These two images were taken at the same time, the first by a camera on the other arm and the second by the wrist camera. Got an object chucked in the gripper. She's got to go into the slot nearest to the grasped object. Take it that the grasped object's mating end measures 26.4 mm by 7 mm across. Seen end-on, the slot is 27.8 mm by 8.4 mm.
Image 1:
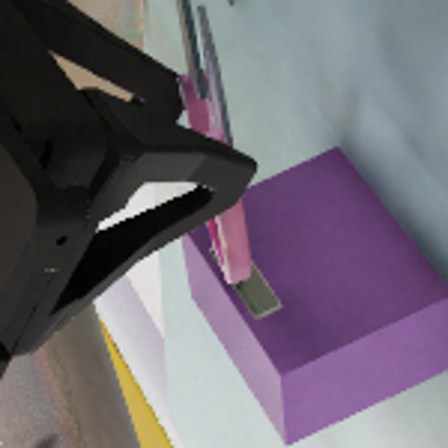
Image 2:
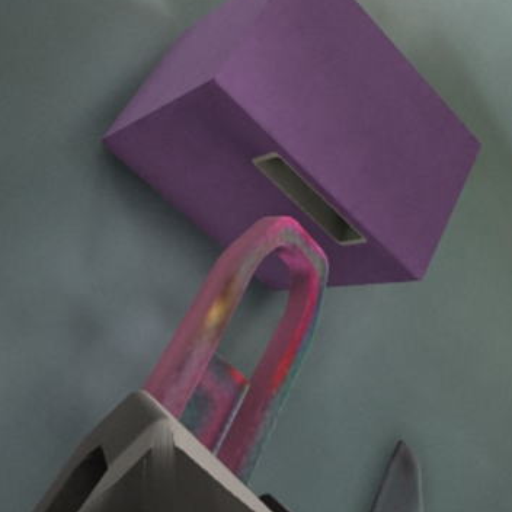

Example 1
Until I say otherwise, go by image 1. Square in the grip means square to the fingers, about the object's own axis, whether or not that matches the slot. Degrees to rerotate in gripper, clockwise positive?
-15°
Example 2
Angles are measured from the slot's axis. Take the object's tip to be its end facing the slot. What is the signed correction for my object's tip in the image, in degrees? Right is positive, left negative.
-2°
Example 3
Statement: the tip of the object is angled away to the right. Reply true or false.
true
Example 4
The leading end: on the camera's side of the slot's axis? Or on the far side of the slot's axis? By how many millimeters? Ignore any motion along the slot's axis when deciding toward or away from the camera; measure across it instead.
Camera's side, 2 mm
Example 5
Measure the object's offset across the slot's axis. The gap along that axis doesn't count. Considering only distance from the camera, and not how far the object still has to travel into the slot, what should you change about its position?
Move it farther from the camera
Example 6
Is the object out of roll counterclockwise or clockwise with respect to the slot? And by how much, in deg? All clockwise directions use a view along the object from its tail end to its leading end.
Clockwise, 10°
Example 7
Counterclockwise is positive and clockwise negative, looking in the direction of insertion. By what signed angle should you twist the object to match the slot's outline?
+10°
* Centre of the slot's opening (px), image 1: (245, 277)
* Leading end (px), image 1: (231, 262)
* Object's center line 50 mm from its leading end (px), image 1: (212, 150)
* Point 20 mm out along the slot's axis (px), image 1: (240, 236)
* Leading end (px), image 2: (299, 236)
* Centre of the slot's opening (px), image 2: (310, 201)
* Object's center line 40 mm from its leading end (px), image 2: (210, 410)
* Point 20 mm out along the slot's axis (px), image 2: (268, 275)
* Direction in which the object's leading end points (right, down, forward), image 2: [0.45, -0.78, 0.44]
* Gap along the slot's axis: 10 mm
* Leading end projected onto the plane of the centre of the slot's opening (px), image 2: (320, 197)
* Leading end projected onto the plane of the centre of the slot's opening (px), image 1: (234, 283)
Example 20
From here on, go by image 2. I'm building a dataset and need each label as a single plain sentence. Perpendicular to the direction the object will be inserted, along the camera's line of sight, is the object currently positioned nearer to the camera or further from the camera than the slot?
It is positioned nearer to the camera.
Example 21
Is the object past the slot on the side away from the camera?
No
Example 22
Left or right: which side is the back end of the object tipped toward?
Right
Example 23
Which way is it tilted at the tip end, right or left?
left
